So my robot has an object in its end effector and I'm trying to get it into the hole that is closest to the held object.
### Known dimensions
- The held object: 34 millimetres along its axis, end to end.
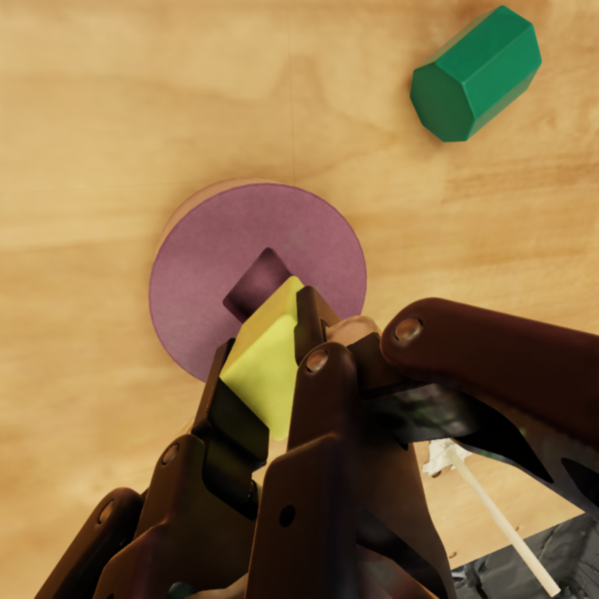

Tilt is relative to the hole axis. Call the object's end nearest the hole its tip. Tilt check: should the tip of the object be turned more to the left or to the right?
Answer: left

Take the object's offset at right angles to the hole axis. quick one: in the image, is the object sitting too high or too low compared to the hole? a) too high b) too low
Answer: b

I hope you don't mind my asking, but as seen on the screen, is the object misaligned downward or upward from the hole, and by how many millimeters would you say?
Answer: Downward, 4 mm

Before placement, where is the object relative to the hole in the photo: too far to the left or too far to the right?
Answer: It's too far to the right.

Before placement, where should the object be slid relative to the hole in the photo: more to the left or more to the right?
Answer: It should be slid more to the left.
